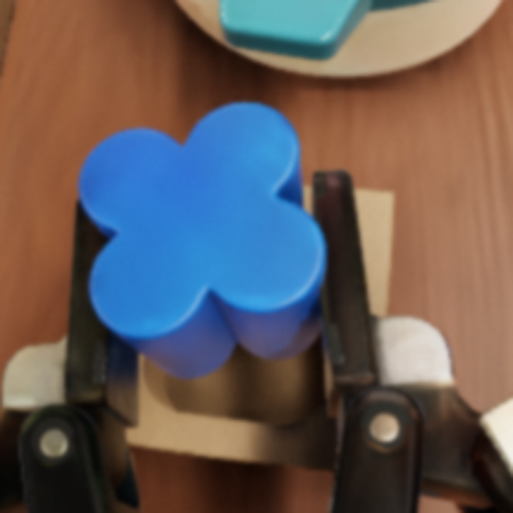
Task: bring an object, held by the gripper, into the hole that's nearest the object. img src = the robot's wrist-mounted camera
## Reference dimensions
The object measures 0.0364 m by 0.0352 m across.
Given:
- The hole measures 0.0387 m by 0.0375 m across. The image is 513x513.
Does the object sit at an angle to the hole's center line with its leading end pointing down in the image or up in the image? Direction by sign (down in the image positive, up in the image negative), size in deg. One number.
+1

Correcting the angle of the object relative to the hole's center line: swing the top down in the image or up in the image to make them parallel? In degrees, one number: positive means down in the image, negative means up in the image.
+1

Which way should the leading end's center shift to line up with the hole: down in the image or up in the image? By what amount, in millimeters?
8.2 mm down

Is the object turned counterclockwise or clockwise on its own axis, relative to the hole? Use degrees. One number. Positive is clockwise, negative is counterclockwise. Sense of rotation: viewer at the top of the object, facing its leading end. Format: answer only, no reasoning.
-19

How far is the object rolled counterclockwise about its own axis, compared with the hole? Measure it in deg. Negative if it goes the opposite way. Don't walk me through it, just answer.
+19

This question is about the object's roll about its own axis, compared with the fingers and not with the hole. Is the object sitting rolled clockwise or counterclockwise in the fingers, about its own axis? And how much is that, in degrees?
8° counterclockwise

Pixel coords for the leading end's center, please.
(226, 285)

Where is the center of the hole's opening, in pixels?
(242, 328)

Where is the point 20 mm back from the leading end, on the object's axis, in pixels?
(213, 255)

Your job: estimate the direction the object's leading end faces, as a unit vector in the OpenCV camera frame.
[0.19, 0.42, 0.89]

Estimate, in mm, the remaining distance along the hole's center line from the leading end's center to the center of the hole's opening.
Hard to tell when looking along the axis: probably 0 to 12 mm. A side view would help.

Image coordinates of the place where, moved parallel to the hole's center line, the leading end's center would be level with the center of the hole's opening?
(229, 290)
